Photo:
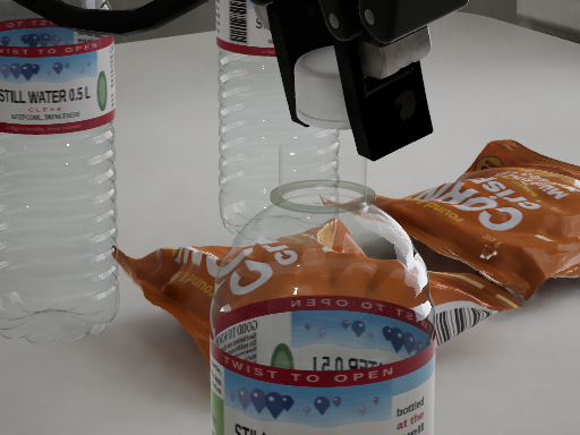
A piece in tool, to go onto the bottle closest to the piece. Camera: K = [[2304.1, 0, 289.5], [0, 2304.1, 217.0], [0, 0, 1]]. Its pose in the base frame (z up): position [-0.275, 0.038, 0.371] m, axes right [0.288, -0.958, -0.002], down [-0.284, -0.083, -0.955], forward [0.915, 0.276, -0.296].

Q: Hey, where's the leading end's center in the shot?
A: [347, 110]
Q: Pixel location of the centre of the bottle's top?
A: [322, 193]
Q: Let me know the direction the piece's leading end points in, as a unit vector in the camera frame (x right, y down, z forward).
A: [0.07, 0.91, 0.41]
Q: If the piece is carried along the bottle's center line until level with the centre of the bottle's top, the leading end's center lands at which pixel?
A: [346, 188]
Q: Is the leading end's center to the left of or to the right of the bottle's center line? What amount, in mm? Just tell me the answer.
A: Right, 6.7 mm
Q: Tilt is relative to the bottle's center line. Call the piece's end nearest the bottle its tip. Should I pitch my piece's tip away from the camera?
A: No.
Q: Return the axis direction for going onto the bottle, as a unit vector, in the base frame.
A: [0.00, 0.00, -1.00]
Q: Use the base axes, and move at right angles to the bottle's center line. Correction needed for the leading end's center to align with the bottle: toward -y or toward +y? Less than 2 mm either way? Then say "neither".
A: +y
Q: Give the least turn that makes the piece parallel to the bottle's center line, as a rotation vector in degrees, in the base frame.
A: [2, 8, 0]
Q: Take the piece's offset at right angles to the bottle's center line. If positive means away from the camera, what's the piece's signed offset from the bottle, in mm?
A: +4.6 mm
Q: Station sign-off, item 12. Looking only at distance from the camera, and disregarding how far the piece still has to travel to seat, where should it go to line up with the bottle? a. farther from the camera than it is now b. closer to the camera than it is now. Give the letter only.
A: b
